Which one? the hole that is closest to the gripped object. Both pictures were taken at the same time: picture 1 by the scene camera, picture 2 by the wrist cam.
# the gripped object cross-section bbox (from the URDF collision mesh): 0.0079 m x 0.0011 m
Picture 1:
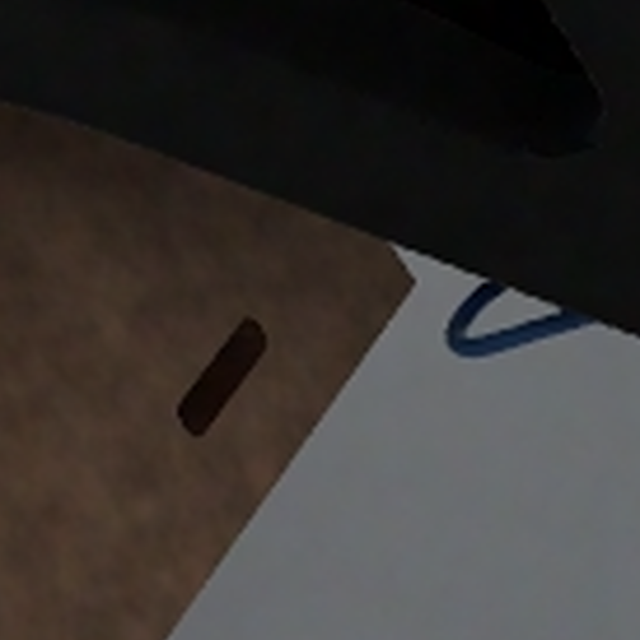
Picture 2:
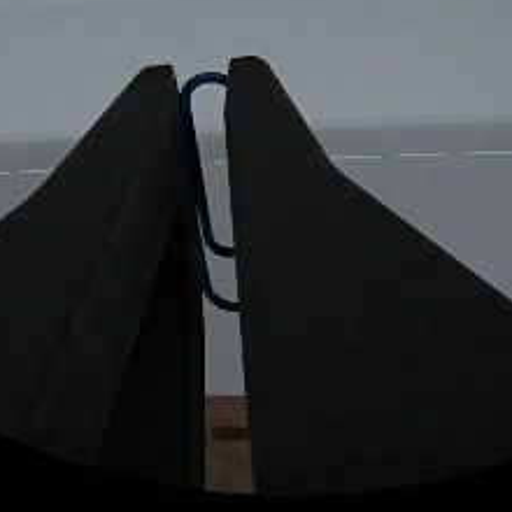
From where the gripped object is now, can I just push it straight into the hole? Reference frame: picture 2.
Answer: No. Swing the gripped object's back end 5 degrees right, pivoting on its leading end. Then guide it straight in.
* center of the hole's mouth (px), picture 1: (223, 376)
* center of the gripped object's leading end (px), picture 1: (452, 324)
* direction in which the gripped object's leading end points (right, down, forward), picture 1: [-0.73, 0.21, 0.65]
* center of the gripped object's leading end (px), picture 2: (241, 311)
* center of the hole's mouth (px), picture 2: (251, 434)
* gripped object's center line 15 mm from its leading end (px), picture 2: (221, 190)
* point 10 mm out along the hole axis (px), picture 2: (248, 363)
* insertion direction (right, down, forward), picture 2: [0.02, 0.82, 0.57]
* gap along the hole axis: 17 mm
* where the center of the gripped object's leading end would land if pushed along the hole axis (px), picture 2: (247, 432)
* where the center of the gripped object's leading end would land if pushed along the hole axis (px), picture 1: (231, 374)
